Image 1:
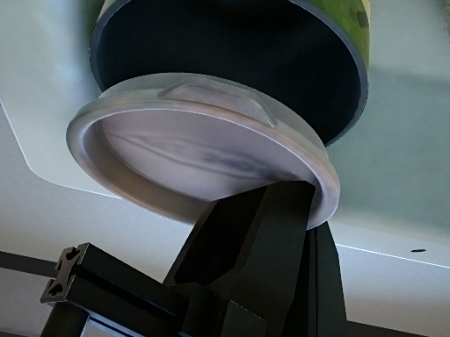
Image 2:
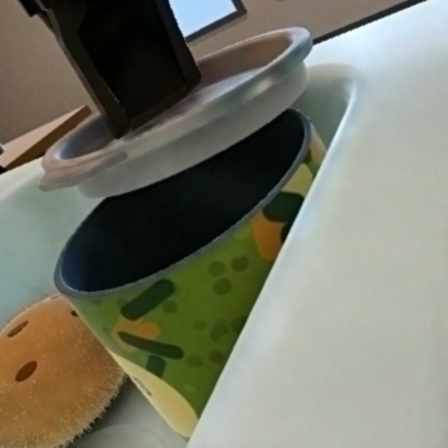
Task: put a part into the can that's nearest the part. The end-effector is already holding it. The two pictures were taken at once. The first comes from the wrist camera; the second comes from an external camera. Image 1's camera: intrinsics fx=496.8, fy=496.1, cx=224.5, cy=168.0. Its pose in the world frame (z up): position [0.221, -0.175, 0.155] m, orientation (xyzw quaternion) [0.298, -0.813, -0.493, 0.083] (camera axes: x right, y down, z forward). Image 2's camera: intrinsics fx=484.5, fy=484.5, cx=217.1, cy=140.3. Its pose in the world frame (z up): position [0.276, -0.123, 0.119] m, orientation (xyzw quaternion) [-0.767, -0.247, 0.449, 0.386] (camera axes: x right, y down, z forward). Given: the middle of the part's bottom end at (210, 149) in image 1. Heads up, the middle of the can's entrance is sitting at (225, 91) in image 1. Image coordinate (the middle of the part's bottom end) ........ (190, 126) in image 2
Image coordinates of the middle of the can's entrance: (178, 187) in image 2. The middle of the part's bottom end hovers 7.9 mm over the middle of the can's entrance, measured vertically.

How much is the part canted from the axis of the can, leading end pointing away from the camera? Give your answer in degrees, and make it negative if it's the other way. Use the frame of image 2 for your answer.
-1
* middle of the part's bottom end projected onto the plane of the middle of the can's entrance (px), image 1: (215, 122)
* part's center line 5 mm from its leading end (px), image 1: (205, 166)
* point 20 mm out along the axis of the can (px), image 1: (210, 165)
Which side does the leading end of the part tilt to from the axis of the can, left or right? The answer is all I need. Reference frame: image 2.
left
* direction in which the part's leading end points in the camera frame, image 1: [0.22, -0.87, 0.44]
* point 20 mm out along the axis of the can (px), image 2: (128, 110)
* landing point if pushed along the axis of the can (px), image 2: (207, 153)
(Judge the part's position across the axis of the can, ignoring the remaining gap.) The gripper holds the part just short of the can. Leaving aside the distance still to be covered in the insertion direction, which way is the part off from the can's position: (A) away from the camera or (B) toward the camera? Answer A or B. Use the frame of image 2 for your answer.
A
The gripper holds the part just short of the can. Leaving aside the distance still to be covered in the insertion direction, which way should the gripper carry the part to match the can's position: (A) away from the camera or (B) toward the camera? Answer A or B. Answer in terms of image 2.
B
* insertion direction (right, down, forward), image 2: [0.50, 0.81, 0.30]
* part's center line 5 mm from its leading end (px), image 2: (180, 107)
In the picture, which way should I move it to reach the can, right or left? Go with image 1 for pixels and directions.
right
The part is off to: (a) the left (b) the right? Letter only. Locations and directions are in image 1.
a
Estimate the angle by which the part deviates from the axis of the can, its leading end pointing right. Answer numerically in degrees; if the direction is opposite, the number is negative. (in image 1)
+3
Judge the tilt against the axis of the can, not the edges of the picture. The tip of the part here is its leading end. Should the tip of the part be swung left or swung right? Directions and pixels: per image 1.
It should be swung left.
